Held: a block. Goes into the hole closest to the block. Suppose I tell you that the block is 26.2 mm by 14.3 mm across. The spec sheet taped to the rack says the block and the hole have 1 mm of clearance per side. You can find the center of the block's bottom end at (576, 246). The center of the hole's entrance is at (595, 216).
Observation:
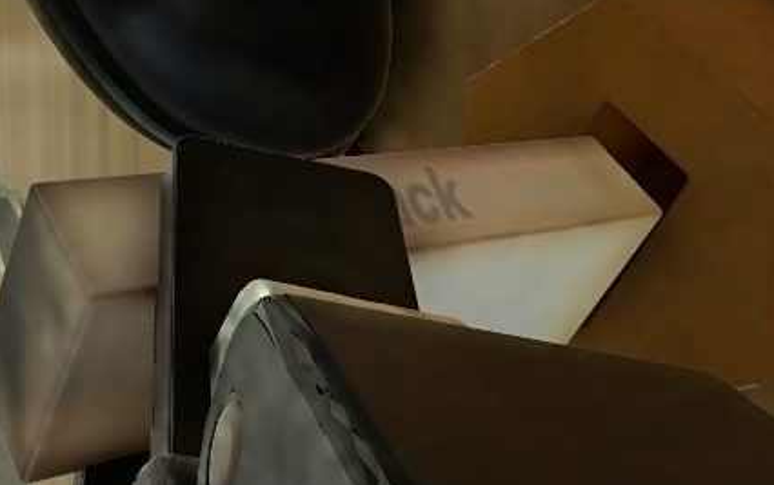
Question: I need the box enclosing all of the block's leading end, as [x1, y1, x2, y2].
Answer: [499, 133, 666, 354]

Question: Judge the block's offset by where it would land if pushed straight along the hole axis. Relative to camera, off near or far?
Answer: Near

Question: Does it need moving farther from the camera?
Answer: Yes.

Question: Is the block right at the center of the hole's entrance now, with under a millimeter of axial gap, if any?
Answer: no

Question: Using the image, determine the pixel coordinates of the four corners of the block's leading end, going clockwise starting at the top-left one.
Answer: (592, 133), (666, 211), (561, 354), (499, 276)

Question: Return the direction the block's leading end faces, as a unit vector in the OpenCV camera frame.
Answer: [0.80, -0.08, 0.60]

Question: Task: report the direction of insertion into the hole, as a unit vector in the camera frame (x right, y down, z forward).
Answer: [0.80, -0.11, 0.59]

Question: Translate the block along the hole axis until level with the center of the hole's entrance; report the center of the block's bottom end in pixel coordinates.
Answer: (613, 239)

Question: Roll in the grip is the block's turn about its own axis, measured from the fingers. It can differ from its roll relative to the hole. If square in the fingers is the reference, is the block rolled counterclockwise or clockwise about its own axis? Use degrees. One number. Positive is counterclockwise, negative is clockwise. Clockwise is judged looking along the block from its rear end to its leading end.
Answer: -0.5

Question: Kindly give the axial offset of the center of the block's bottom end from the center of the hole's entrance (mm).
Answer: 7.4

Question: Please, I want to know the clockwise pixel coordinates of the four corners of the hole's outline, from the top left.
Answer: (605, 96), (690, 177), (585, 331), (514, 250)

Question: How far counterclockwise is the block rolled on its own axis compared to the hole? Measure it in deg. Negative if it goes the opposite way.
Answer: -1.6

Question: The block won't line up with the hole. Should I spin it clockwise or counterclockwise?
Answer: Spin it 1.6° counterclockwise.

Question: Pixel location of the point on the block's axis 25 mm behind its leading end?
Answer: (433, 270)

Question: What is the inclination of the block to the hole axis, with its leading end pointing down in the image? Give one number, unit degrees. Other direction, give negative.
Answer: 1.4

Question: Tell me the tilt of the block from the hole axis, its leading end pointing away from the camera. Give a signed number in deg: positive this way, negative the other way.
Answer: 0.5

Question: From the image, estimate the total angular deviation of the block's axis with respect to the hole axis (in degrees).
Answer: 1.5
